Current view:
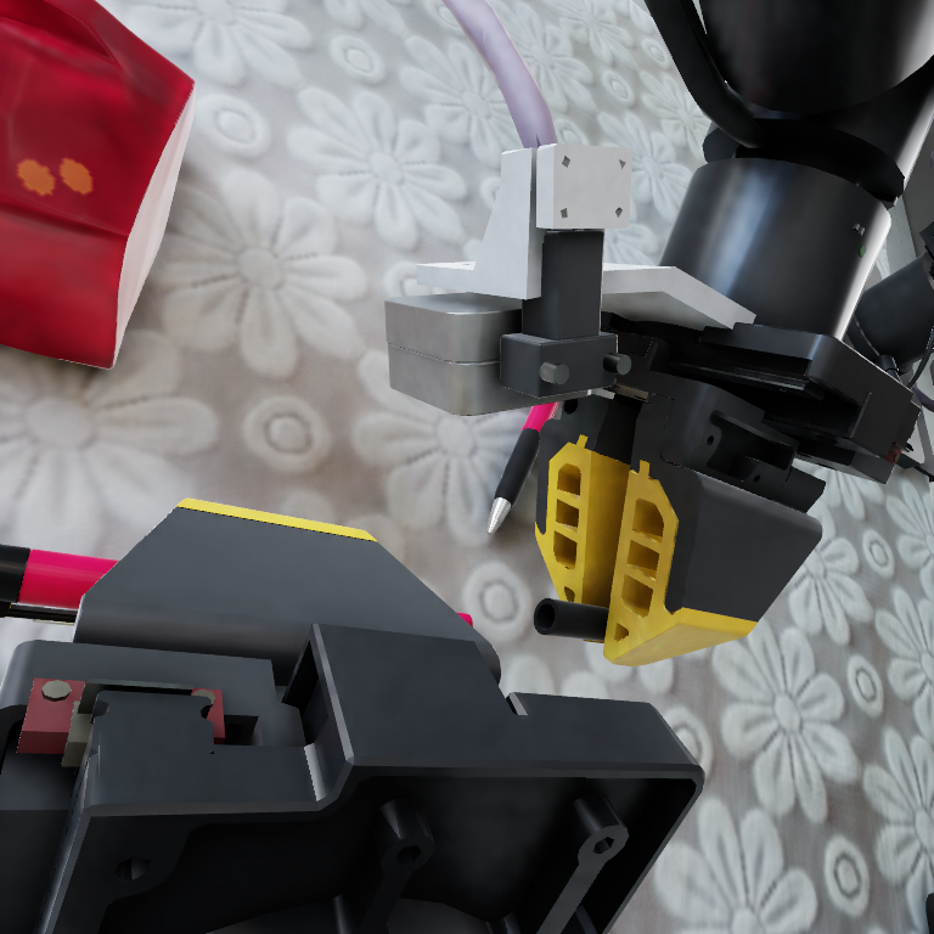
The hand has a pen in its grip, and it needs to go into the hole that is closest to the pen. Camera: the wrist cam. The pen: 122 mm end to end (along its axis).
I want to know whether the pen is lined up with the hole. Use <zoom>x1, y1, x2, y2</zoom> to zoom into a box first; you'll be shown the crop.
<zoom>420, 540, 590, 710</zoom>
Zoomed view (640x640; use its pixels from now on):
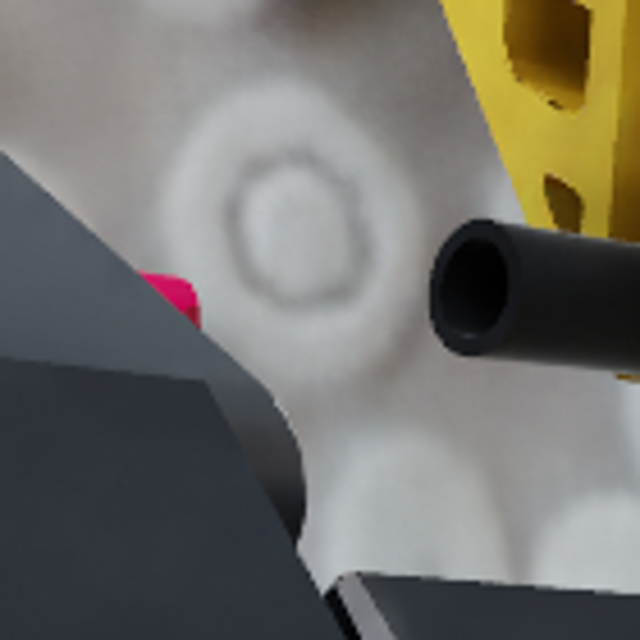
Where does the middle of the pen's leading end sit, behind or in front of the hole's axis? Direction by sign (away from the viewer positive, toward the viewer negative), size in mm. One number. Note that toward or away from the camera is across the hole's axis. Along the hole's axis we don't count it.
-3.3
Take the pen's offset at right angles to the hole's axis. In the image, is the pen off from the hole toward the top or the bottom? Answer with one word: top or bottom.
bottom
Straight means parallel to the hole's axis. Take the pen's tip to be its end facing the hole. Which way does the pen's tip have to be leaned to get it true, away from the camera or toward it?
Away
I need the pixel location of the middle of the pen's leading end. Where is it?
x=172, y=333
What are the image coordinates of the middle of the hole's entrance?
x=473, y=287
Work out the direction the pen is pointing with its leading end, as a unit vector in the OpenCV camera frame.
[0.85, 0.21, 0.48]
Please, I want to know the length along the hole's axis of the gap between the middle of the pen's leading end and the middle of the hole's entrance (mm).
30.4
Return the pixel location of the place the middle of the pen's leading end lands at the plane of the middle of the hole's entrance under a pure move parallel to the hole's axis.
x=496, y=370
